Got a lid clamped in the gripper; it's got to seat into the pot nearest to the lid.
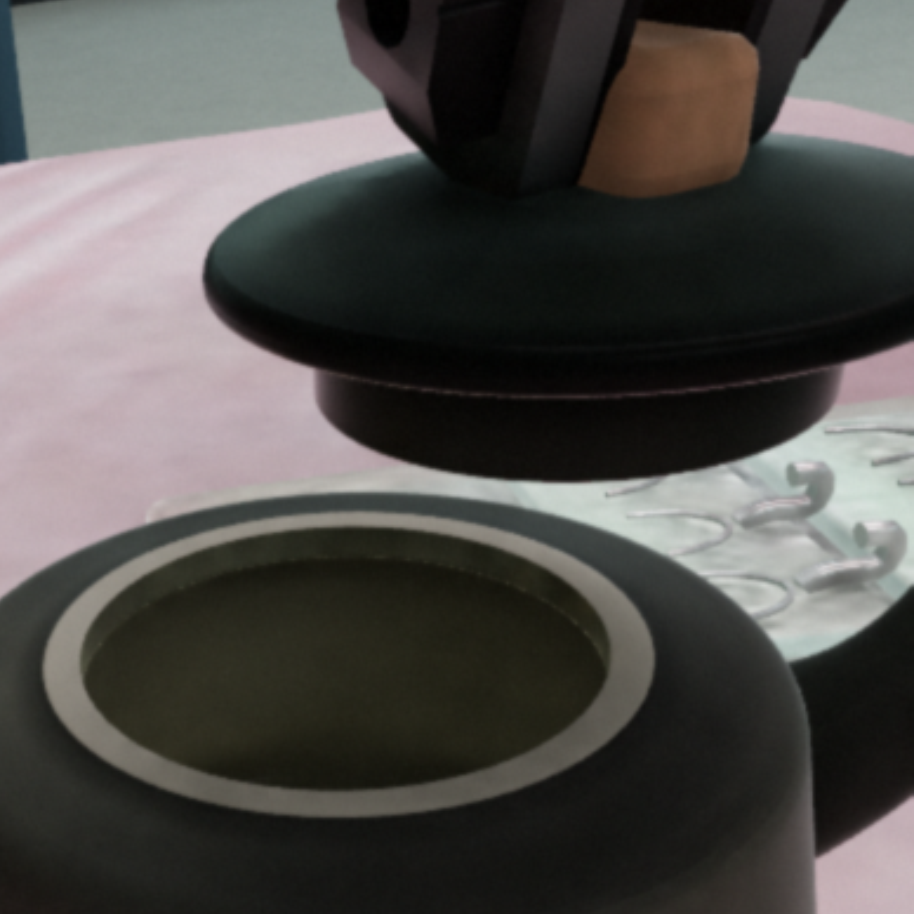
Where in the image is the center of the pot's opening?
(334, 638)
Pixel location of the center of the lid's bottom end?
(562, 379)
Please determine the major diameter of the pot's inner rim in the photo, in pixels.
533
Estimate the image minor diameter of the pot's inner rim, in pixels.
262
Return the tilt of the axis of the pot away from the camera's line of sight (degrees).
60
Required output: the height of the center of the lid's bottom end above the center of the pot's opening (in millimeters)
25.4
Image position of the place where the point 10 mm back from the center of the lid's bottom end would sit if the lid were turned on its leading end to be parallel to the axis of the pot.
(572, 262)
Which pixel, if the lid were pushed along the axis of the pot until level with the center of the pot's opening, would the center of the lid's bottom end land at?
(541, 635)
